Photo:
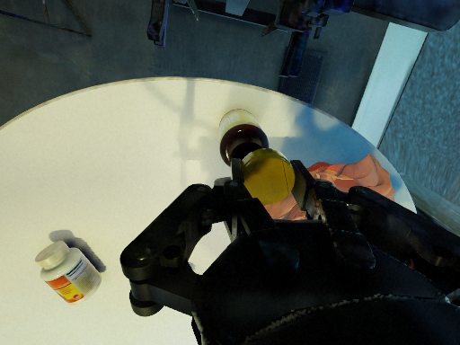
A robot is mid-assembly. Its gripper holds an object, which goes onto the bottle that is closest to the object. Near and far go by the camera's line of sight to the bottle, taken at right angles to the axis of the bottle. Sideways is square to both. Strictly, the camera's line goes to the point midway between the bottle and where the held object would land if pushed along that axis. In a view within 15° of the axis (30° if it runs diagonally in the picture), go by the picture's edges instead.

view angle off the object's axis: 30 degrees
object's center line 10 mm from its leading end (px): [266, 178]
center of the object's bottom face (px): [263, 172]
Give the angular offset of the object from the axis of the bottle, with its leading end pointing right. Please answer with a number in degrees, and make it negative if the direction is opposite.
1
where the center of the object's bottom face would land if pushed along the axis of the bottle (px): [257, 157]
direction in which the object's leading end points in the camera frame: [-0.04, -0.47, 0.88]
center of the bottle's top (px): [247, 159]
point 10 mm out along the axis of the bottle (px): [249, 164]
